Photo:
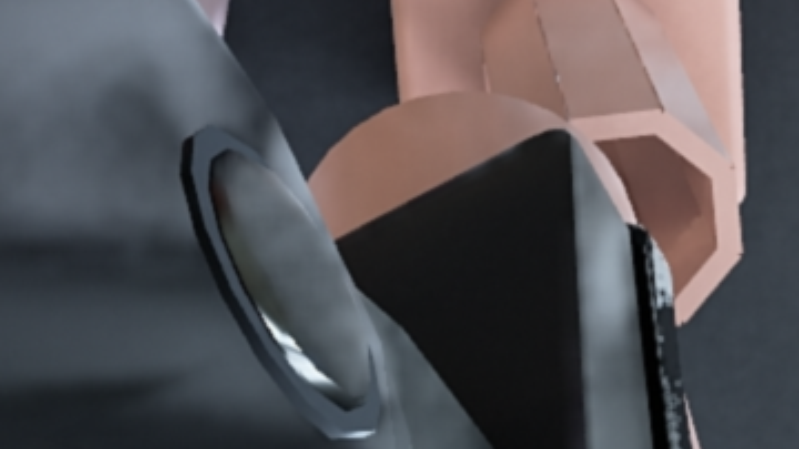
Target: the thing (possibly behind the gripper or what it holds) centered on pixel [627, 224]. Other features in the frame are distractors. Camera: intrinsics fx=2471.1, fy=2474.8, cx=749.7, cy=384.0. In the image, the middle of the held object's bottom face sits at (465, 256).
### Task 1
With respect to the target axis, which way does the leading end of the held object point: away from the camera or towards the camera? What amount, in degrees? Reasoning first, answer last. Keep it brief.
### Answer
If it were straight, the held object would be seen about 17° from end-on
It's seen about 23° from end-on
Its rear end leans 23 - 17 = 6° away from the camera, so its leading end points towards the camera
So: Towards, 6 degrees
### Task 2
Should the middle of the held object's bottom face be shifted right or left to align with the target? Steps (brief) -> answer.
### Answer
Leading end at (465, 256), target at (627, 224)
Gap along the axis ≈ 11.3 mm
Pushed straight on, it lands at (458, 197)
Its miss has a component of 158.4 px left
Scale that way ≈ 17.74 px/mm
Offset = 158.4 / 17.74 = 8.9 mm
So: Right
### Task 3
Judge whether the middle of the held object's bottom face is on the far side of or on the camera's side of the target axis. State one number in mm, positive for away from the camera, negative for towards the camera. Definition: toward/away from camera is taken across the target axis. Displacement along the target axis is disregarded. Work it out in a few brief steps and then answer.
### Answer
Leading end at (465, 256), target at (627, 224)
Gap along the axis ≈ 11.3 mm
Pushed straight on, it lands at (458, 197)
Its miss has a component of 63.7 px towards the camera
Scale that way ≈ 17.07 px/mm
Offset = 63.7 / 17.07 = 3.7 mm
So: -3.7
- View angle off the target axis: 17 degrees
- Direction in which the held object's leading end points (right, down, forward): [-0.16, -0.43, 0.89]
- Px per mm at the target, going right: 17.6
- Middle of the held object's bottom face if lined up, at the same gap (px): (647, 285)
